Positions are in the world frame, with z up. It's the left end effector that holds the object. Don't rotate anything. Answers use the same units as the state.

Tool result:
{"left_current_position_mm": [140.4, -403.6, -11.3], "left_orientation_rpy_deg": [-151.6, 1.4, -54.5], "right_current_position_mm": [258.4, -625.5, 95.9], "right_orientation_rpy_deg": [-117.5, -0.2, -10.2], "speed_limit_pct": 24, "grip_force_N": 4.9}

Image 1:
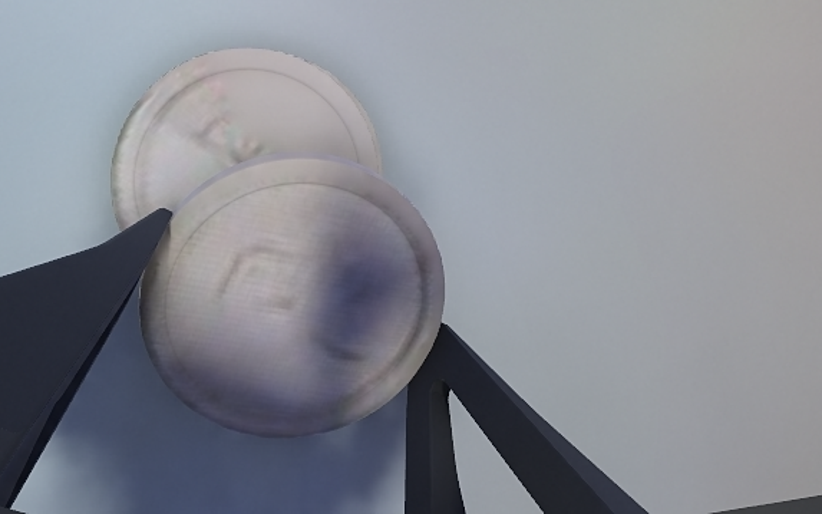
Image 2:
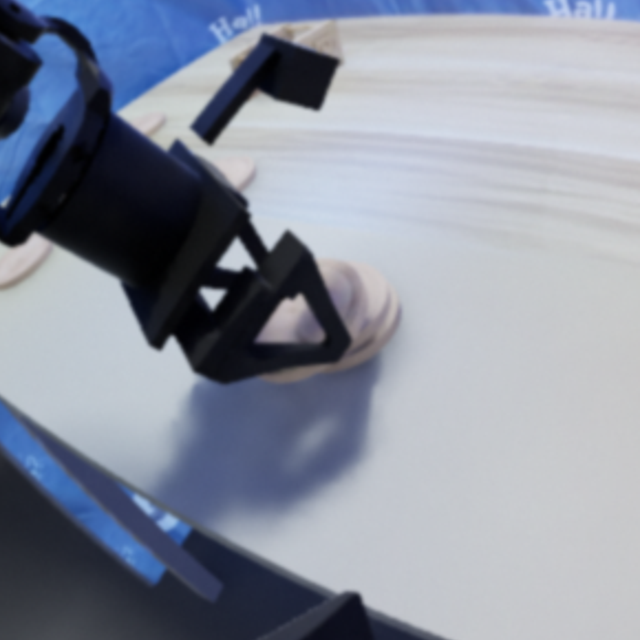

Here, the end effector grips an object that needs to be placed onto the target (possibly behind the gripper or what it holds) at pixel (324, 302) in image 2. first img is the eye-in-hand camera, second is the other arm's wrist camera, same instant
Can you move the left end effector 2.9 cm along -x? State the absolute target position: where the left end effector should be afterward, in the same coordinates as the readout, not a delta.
[111.4, -403.6, -11.3]
